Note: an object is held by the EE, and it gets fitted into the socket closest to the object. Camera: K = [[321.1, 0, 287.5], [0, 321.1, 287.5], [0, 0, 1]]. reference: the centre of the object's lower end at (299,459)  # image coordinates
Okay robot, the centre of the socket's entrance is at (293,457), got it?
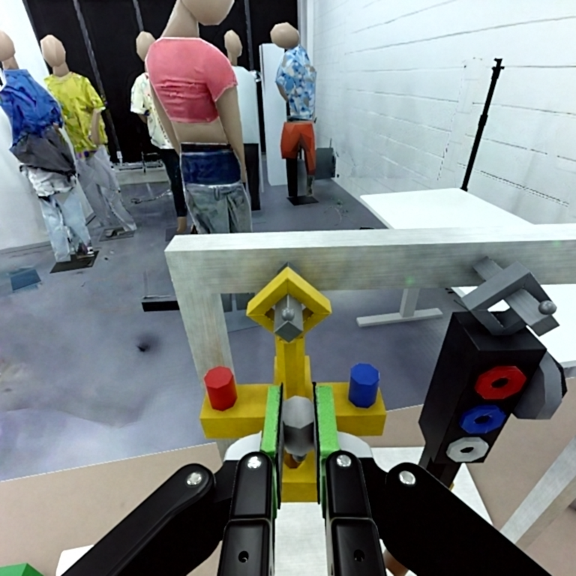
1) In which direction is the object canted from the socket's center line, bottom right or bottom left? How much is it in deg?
right, 1°
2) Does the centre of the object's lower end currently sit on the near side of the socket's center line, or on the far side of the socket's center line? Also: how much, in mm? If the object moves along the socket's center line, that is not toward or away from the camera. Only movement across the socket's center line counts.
near side, 2.7 mm
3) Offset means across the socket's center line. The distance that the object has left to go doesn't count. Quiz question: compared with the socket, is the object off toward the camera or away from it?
Toward it
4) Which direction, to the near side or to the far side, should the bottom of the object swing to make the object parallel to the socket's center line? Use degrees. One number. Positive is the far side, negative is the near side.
1
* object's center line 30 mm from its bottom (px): (298,422)
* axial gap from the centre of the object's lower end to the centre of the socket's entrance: 3.3 mm
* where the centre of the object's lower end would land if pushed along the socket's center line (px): (299,463)
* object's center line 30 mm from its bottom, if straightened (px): (298,423)
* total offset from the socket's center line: 4.3 mm
